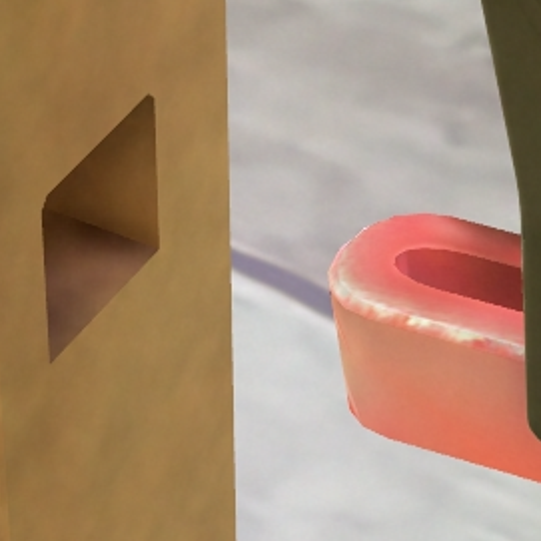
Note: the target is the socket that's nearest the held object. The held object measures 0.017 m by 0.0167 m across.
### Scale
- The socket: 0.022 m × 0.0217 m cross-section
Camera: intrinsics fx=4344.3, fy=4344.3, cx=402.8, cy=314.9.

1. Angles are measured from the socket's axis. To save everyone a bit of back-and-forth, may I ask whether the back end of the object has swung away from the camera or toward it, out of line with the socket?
Toward
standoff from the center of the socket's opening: 0.0297 m
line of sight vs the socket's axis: 65°

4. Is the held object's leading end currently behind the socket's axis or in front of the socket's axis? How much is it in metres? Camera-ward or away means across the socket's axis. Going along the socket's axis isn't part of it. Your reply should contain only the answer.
0.0012 m in front
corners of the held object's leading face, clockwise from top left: (363, 212), (383, 338), (335, 396), (314, 269)
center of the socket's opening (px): (101, 226)
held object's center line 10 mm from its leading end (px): (435, 328)
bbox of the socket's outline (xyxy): [40, 87, 159, 364]
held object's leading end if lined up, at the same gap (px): (350, 316)

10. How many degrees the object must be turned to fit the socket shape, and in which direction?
3° clockwise

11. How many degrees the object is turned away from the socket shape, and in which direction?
3° counterclockwise
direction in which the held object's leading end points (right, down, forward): [-0.86, -0.24, 0.45]
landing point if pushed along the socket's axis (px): (100, 214)
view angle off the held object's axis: 63°
